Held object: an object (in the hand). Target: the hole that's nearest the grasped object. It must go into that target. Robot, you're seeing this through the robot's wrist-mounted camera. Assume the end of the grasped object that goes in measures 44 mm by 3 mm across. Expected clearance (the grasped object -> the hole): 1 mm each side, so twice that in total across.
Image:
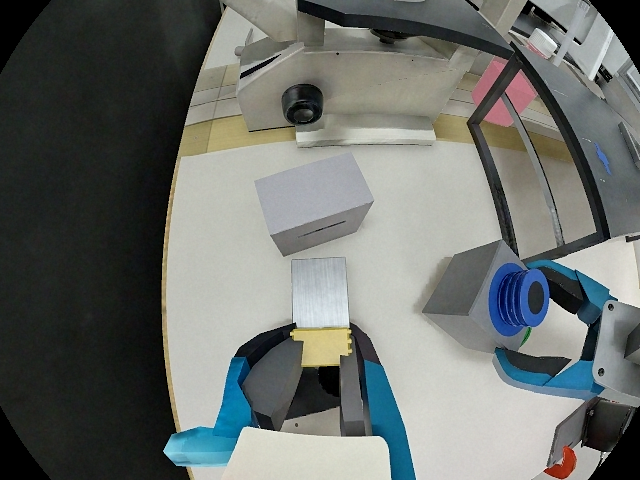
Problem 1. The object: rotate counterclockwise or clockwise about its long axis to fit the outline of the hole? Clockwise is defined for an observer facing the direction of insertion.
Clockwise
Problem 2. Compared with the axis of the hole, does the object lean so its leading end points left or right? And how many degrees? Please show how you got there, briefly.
Leading end at (318, 258)
50 mm back along its center line: (320, 320)
If it were straight, that would be at (339, 316)
The difference has a component of 18.6 px left
At about 1.29 px/mm, that's 18.6 / 1.29 = 14.4 mm
Its back end leans asin(14.4 / 50) = 17° that way, so its leading end points right
Answer: 17° right
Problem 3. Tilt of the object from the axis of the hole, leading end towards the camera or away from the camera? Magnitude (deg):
8° away
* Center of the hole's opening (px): (321, 229)
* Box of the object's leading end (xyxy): [292, 256, 344, 260]
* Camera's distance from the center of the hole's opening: 20.8 cm
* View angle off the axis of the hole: 75°
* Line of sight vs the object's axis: 74°
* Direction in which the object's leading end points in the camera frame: [-0.04, -0.94, 0.35]
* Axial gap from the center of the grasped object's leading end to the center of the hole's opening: 22.7 mm
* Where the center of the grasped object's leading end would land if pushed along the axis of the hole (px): (309, 232)
